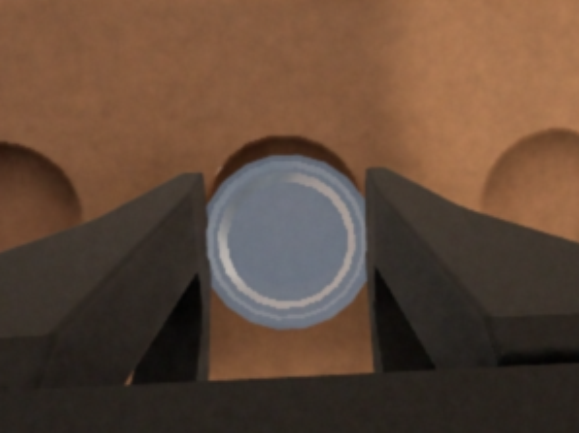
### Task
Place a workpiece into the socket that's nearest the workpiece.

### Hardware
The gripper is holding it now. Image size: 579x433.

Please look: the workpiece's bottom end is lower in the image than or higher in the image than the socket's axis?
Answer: Lower

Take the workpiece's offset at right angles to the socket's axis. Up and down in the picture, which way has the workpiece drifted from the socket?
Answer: Down

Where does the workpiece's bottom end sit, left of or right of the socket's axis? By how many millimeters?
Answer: Right, 1.6 mm

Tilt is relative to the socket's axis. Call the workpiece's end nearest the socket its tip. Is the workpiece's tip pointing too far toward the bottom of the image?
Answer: Yes

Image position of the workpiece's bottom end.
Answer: (288, 242)

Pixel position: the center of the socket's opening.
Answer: (284, 214)

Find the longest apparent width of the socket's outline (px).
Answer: 160 px

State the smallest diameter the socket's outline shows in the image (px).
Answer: 156 px

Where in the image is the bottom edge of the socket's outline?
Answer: (285, 292)

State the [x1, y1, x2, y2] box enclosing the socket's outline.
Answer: [204, 135, 363, 292]

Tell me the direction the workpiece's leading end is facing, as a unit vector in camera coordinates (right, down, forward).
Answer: [-0.10, 0.03, 0.99]

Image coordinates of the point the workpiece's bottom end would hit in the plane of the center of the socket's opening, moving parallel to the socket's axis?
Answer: (294, 218)

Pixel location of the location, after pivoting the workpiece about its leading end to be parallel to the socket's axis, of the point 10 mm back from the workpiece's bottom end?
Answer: (285, 252)
